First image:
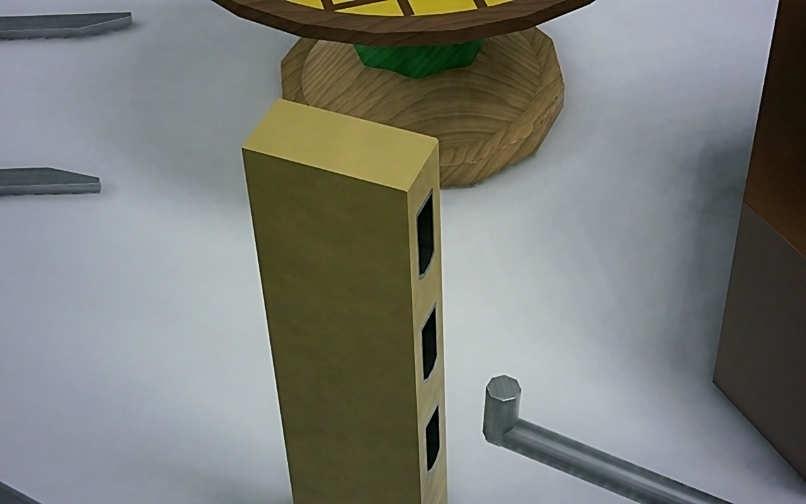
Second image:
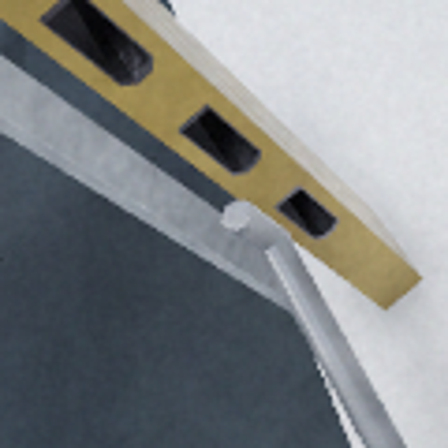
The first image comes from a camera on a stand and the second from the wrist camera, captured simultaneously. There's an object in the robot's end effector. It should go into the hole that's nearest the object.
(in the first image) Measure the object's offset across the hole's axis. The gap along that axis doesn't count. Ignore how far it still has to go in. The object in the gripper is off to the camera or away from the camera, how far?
Away from the camera, 2 mm.
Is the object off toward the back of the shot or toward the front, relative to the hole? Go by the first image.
Toward the back
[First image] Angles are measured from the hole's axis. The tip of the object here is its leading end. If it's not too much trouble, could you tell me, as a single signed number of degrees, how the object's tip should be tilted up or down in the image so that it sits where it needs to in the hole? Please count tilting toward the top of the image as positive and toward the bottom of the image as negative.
-4.8°
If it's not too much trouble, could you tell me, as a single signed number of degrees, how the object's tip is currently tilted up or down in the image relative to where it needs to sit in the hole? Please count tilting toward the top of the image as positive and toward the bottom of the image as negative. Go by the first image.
+4.8°
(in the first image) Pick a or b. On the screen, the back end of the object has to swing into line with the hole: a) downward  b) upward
b
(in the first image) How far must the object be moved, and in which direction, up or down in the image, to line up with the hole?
9 mm up
